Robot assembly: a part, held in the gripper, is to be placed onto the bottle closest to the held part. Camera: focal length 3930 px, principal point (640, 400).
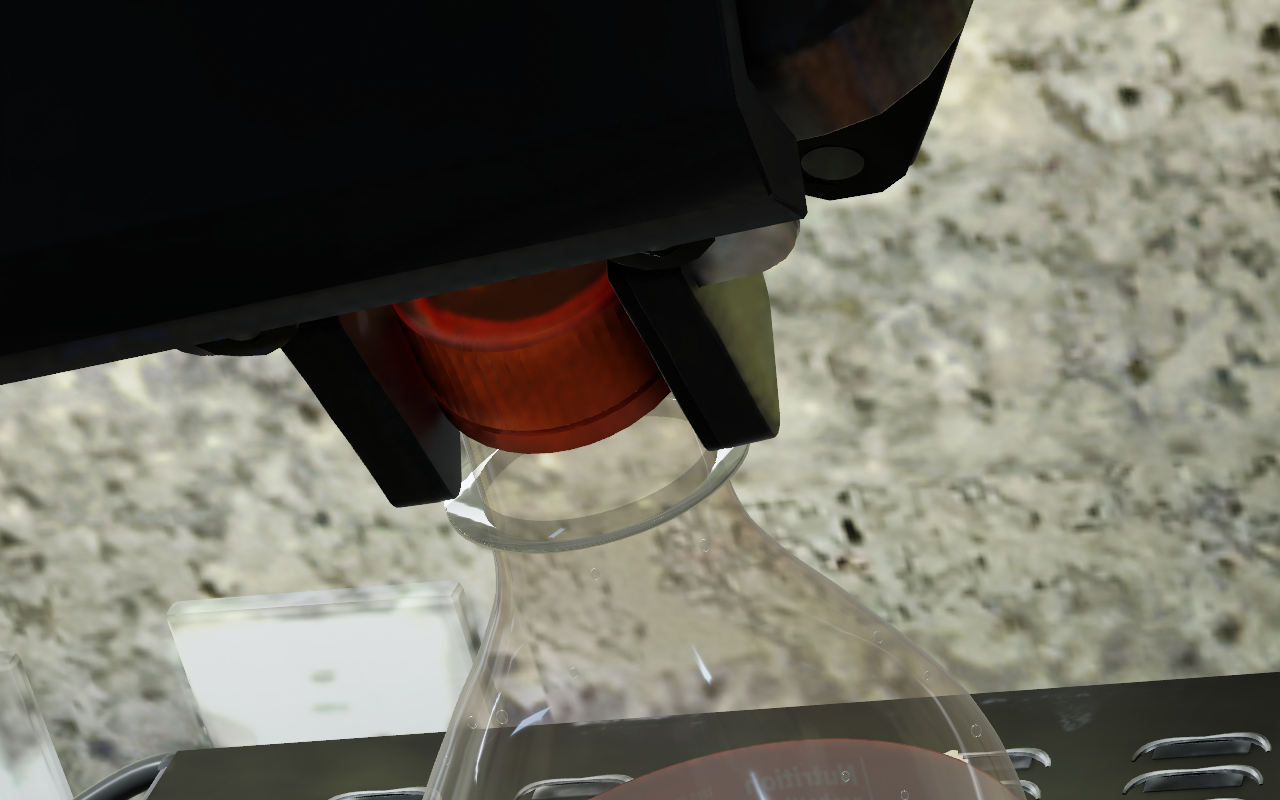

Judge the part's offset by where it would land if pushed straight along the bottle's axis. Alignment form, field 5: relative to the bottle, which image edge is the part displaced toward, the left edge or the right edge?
Right edge
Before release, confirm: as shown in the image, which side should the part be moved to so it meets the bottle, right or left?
Left
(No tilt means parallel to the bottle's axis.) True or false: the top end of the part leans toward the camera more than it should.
True
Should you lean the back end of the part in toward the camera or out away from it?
away
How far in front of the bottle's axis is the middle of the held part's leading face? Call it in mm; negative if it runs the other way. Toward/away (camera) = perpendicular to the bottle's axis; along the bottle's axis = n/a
-0.4
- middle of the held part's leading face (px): (565, 339)
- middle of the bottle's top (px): (593, 457)
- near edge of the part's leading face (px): (602, 440)
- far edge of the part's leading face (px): (531, 244)
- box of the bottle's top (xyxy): [442, 379, 747, 540]
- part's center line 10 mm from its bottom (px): (537, 278)
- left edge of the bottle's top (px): (442, 503)
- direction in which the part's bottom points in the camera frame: [0.28, 0.61, 0.74]
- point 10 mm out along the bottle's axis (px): (568, 374)
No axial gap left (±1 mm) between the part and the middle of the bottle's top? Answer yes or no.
no
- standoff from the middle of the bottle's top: 13.6 mm
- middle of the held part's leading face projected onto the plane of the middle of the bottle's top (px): (599, 453)
